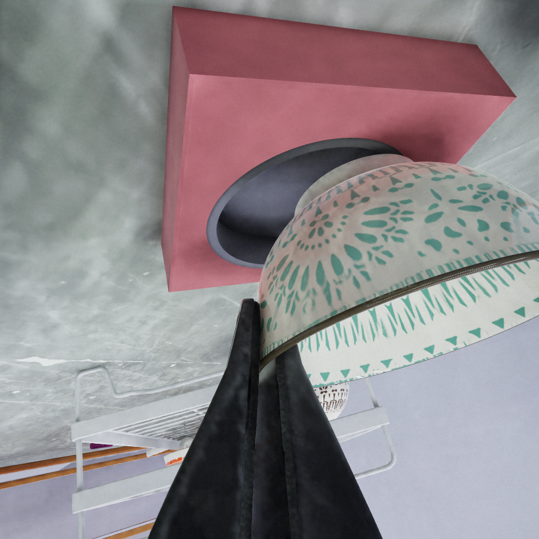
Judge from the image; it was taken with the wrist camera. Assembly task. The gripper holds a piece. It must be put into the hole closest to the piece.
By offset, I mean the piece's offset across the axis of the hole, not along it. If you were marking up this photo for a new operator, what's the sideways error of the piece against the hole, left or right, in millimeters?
Right, 20.6 mm
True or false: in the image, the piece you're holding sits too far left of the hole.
False
